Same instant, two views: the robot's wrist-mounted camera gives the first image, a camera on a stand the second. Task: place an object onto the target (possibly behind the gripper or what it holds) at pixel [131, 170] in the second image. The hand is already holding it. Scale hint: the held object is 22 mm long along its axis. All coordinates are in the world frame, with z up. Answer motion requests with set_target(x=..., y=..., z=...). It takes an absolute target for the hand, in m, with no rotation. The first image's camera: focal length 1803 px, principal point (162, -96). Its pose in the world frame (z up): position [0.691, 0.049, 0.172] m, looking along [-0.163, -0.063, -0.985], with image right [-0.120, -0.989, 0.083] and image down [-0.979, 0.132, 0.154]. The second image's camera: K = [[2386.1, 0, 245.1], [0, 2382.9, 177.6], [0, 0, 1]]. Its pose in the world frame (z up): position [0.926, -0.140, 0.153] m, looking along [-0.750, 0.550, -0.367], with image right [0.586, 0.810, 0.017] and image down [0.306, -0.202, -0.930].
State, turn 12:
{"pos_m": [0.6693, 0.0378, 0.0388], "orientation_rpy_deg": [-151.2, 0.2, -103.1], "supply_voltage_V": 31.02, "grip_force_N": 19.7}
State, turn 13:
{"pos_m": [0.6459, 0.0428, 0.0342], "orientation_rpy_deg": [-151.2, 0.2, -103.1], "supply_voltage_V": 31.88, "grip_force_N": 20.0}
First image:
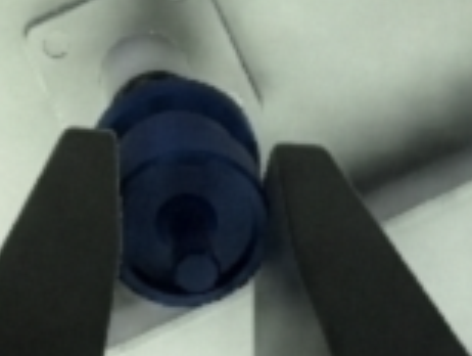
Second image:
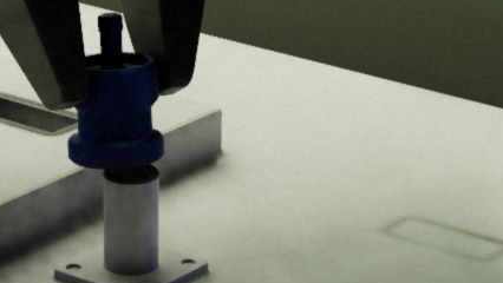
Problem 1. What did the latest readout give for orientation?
[-151.2, 0.2, -103.1]
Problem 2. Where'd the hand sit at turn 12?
[0.6693, 0.0378, 0.0388]
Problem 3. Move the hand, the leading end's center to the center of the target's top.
set_target(x=0.6487, y=0.0436, z=0.0328)
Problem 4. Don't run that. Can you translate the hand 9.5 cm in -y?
set_target(x=0.6459, y=-0.0522, z=0.0342)
